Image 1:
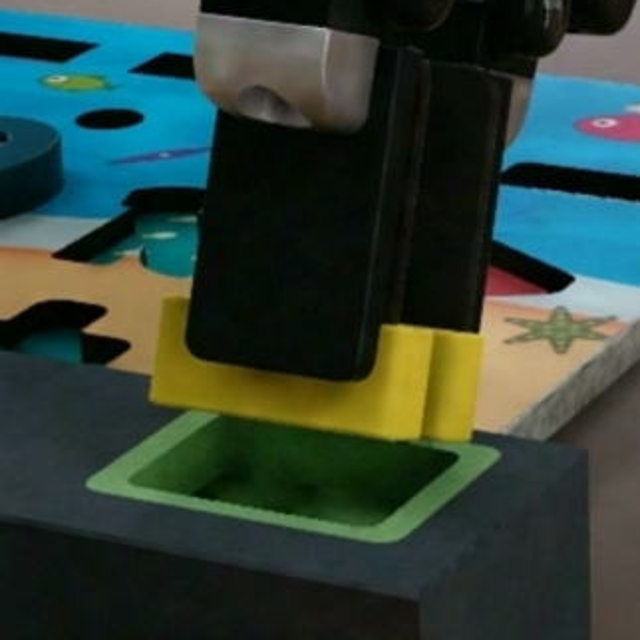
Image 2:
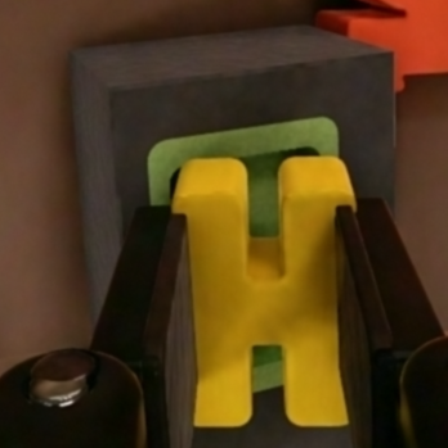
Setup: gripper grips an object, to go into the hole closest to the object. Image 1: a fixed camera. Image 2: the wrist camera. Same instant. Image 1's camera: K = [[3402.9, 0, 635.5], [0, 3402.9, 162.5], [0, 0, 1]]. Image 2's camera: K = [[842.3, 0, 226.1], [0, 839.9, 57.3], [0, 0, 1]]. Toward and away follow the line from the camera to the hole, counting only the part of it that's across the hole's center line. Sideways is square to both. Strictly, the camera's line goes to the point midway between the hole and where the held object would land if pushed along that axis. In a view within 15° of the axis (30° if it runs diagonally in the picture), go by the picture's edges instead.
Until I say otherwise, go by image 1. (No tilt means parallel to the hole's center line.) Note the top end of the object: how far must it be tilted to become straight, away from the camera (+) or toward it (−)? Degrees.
-20°

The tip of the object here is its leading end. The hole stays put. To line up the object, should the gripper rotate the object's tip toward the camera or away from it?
Rotate the tip 20° away from the camera.

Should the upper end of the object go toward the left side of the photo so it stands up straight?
Yes

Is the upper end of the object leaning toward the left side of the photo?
No

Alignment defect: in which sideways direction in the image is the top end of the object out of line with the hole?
Right

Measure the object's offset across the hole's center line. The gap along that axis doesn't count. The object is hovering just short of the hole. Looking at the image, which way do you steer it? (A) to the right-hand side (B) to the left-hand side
B

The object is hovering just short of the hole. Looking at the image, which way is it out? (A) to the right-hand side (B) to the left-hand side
A

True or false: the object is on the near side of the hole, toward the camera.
True

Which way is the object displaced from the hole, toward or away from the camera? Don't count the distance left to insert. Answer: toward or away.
toward

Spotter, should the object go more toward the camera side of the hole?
No
